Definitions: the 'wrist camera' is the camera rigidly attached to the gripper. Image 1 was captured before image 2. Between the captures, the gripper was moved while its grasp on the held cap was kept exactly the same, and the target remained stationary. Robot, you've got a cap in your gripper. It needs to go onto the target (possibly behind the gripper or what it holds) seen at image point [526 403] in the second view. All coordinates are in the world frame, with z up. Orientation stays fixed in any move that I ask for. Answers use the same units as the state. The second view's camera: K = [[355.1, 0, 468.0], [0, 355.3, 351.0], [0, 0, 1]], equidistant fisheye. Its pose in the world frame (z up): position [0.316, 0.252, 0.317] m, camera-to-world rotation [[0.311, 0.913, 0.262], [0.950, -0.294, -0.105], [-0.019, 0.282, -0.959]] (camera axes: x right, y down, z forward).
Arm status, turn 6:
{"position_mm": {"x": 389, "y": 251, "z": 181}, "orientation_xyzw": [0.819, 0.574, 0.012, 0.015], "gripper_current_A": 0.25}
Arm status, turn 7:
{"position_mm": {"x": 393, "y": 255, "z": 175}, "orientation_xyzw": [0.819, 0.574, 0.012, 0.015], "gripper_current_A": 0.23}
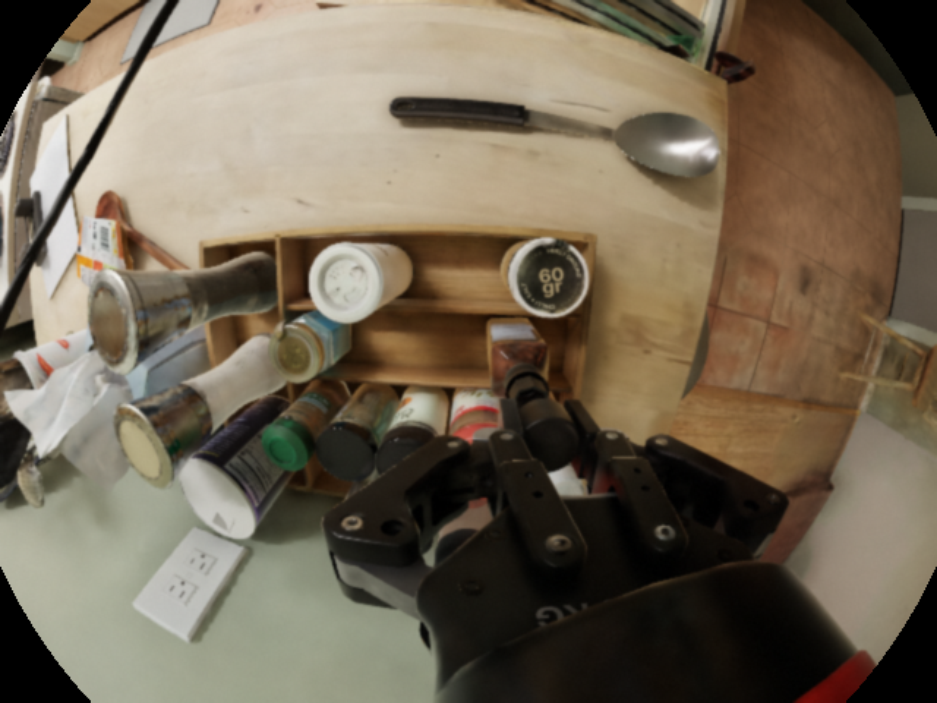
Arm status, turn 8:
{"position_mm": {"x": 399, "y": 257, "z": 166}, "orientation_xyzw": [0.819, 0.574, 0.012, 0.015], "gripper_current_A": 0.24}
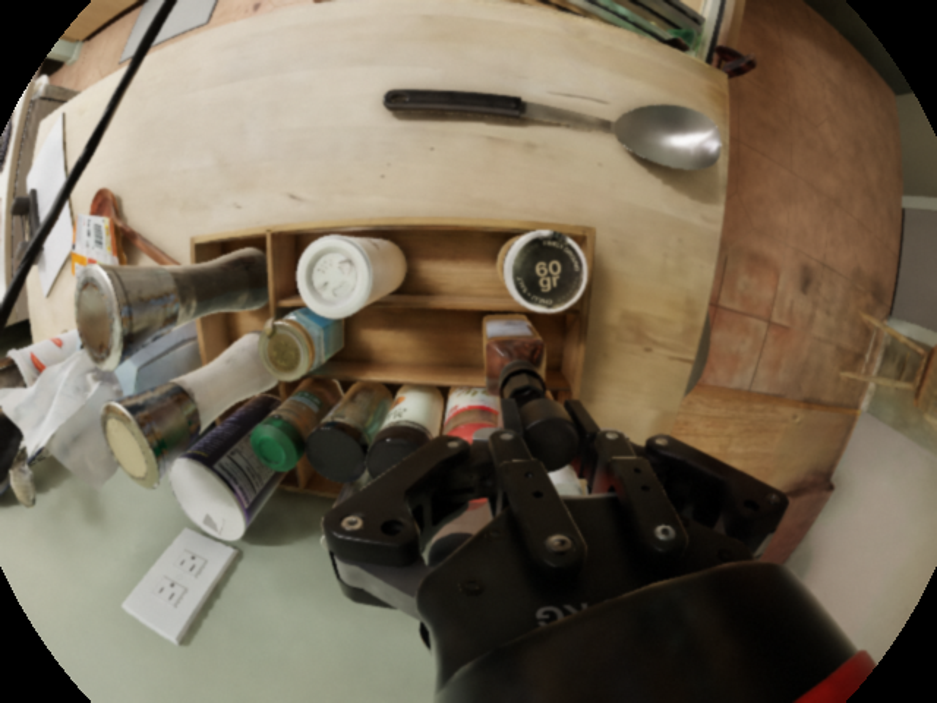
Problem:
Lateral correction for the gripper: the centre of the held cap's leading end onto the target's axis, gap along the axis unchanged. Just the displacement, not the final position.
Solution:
{"x": -2, "y": -4, "z": 0}
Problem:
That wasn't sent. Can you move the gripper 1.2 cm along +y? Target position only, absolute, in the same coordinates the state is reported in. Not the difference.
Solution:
{"x": 399, "y": 269, "z": 166}
